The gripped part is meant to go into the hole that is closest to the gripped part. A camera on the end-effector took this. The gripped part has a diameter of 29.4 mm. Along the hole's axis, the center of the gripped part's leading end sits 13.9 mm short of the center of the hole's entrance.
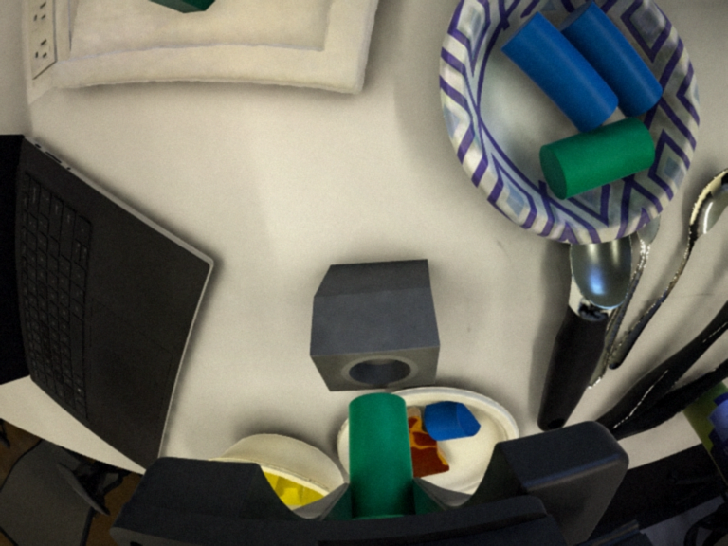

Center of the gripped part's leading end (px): (377, 405)
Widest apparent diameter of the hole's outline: 62 px
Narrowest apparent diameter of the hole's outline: 25 px
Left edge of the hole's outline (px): (348, 373)

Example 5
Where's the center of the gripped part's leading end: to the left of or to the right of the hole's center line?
Left

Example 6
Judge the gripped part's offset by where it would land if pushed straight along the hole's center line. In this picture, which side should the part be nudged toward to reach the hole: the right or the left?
It should be nudged toward the right.

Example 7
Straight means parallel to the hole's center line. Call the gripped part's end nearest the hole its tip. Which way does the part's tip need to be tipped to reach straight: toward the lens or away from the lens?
Toward the lens, by 7°.

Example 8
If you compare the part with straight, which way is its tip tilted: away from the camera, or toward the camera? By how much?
Away from the camera, 7 degrees
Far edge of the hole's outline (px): (380, 383)
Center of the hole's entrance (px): (380, 372)
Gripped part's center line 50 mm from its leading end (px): (382, 500)
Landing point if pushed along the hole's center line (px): (376, 380)
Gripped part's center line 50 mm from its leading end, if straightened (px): (380, 502)

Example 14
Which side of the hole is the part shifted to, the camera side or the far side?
The far side, 10.8 mm.

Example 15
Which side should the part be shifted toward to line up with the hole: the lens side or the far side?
the lens side
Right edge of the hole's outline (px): (411, 370)
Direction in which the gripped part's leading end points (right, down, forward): [-0.03, -0.69, 0.73]
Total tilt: 7°
